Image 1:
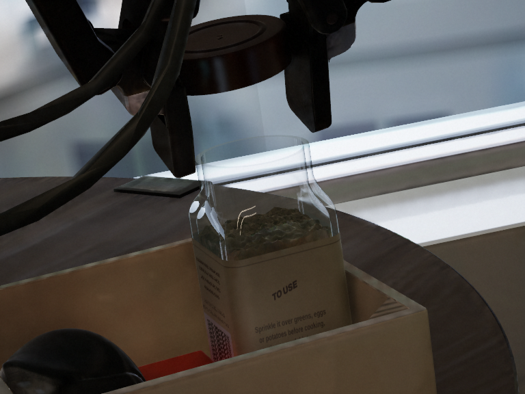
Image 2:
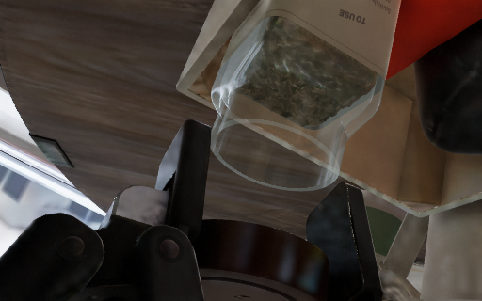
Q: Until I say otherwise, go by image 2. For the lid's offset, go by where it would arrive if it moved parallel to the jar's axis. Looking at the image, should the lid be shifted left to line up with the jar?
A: Yes
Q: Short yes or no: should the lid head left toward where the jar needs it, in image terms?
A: Yes
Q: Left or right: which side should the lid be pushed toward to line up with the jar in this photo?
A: left
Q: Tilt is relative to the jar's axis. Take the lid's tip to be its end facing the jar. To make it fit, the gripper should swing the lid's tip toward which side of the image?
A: Right
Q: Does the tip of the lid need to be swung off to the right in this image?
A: Yes.
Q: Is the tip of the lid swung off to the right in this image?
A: No.
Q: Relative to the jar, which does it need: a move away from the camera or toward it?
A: toward
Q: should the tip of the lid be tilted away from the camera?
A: no
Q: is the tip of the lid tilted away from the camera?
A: yes
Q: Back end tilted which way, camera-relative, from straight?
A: Toward the camera.
